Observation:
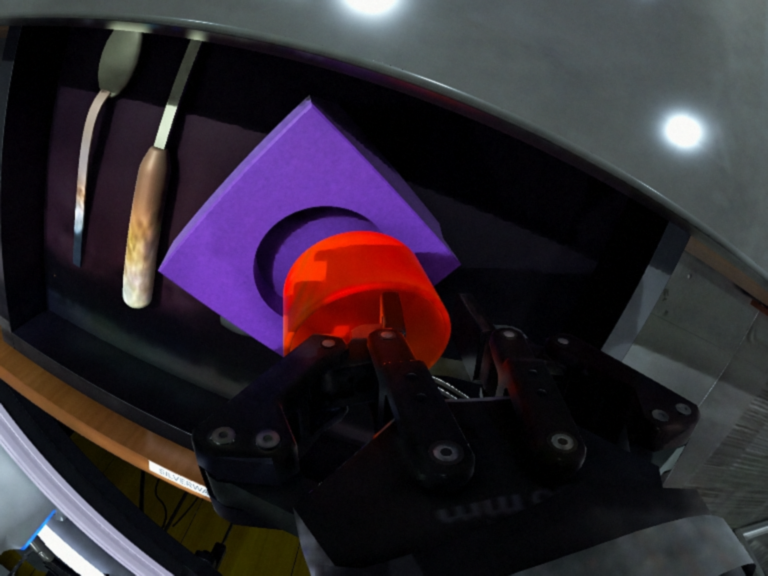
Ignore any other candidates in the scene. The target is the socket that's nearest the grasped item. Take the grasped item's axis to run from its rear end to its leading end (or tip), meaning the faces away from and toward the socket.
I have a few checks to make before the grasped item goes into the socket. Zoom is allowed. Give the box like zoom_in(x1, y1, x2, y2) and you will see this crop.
zoom_in(100, 70, 470, 440)
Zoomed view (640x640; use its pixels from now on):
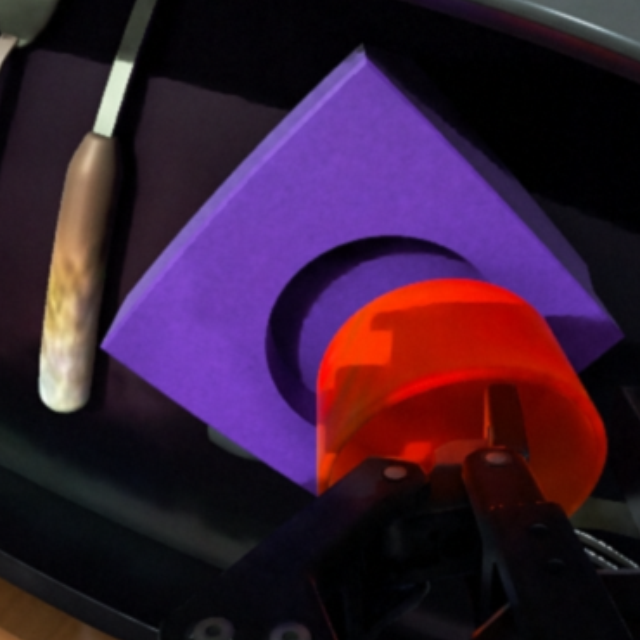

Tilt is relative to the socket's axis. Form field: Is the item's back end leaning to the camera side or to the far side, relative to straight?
The back end leans 7° to the far side.

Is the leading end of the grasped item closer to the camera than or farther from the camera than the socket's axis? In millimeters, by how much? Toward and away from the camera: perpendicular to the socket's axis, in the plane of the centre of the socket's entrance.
farther, 3 mm

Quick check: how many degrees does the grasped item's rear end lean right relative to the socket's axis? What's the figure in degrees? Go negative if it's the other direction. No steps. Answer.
+1
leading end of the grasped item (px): x=437, y=376
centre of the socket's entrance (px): x=386, y=349
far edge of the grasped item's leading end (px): x=450, y=454
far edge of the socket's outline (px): x=406, y=441
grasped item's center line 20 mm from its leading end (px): x=453, y=436
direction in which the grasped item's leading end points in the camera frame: [-0.23, -0.65, 0.73]
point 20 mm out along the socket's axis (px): x=393, y=396
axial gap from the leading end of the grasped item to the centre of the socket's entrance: 11 mm
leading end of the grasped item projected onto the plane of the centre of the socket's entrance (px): x=432, y=352
